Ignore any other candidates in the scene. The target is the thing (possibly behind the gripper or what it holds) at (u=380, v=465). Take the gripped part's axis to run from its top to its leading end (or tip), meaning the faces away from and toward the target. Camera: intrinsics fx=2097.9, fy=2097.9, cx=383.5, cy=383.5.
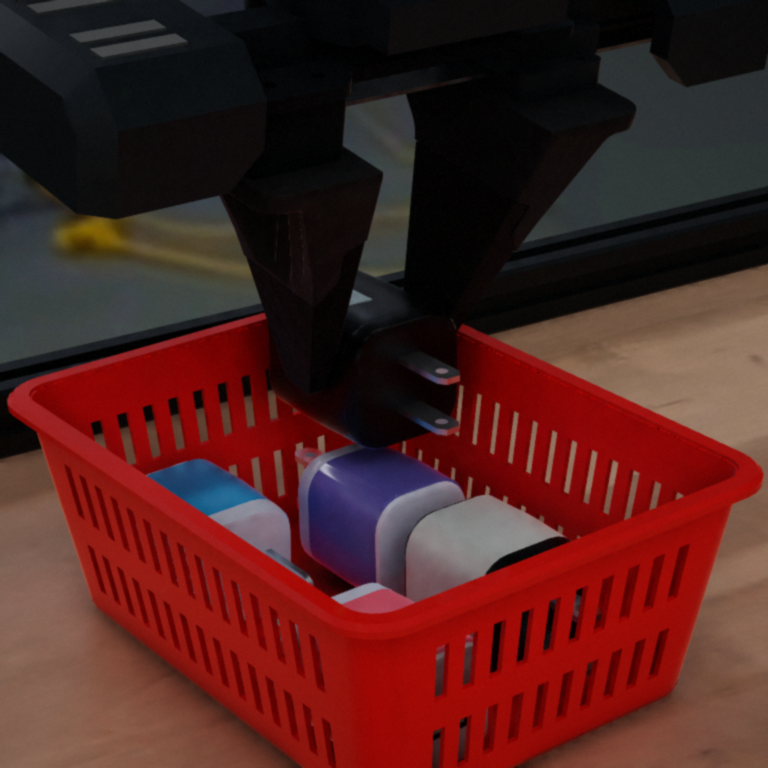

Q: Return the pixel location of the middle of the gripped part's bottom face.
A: (362, 418)
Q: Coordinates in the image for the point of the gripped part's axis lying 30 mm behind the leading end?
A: (361, 303)
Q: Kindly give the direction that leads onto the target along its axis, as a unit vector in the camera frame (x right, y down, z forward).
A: [0.02, 0.92, 0.40]
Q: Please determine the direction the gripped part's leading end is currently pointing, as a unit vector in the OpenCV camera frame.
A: [0.00, 0.91, 0.41]
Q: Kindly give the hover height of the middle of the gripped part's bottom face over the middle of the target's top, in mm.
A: 3.1 mm
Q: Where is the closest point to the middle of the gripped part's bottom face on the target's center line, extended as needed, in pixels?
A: (380, 453)
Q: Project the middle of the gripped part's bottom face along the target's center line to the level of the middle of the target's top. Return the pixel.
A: (362, 429)
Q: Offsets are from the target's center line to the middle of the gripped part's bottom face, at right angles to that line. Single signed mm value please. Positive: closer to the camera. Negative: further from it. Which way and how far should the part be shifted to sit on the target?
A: 20.1
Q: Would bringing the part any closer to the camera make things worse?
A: No
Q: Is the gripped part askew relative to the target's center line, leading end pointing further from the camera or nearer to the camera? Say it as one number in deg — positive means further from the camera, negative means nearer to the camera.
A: 0
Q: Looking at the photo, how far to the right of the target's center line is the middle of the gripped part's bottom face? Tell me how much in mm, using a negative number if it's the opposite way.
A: -4.2
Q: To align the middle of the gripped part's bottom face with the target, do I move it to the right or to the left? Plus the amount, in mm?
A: Right, 4.2 mm
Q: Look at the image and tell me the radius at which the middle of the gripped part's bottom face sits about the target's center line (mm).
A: 20.5 mm
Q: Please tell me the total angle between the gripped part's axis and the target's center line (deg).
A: 1°
